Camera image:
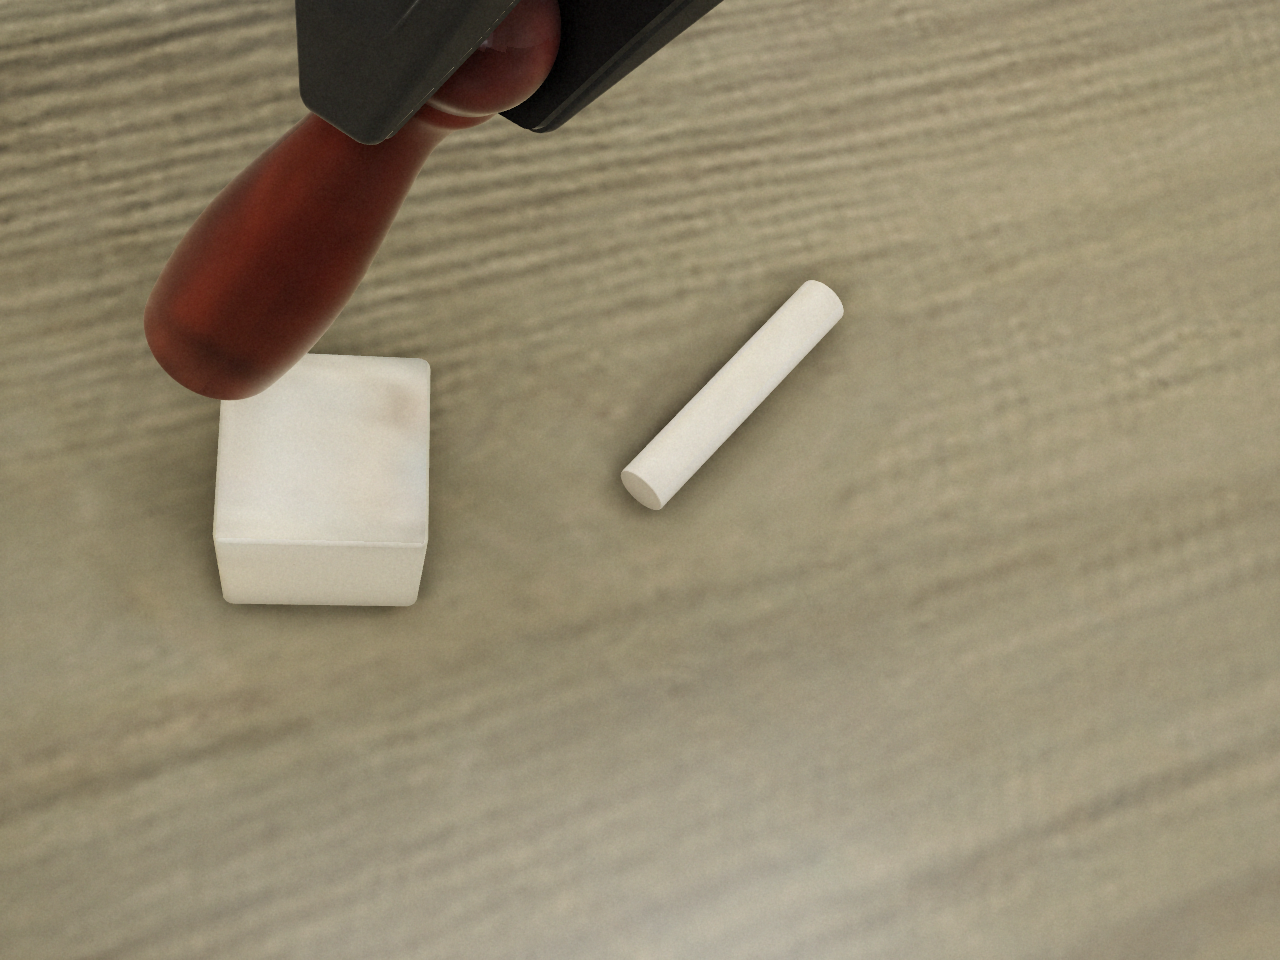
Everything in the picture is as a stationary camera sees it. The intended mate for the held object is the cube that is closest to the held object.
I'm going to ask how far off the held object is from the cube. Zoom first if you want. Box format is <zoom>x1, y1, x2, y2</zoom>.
<zoom>0, 0, 630, 630</zoom>
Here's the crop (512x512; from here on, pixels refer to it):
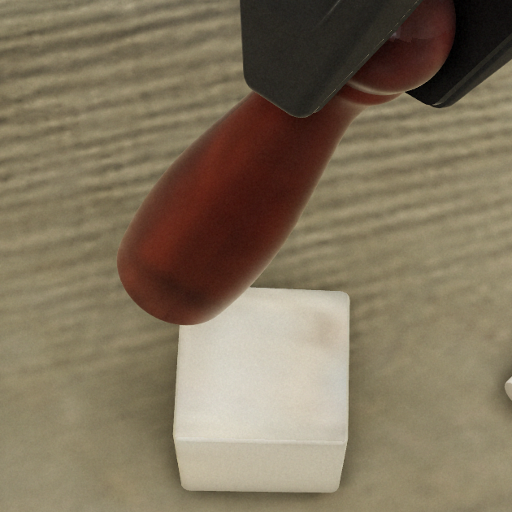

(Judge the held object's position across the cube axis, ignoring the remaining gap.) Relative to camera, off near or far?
Near

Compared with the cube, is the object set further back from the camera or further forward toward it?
Further forward

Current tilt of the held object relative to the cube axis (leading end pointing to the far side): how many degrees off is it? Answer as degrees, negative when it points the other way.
-3

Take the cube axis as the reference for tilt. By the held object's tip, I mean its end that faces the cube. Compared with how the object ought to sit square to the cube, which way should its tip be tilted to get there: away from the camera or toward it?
Away from the camera

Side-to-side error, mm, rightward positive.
-12.8 mm

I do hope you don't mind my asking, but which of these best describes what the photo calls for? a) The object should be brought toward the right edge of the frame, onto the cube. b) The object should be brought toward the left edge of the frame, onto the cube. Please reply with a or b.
a
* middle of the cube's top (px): (263, 361)
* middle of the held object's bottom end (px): (173, 274)
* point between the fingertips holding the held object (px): (356, 97)
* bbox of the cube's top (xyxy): [172, 281, 349, 442]
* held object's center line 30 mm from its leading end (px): (255, 165)
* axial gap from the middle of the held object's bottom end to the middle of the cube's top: 38.2 mm
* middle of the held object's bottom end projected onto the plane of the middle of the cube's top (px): (188, 372)
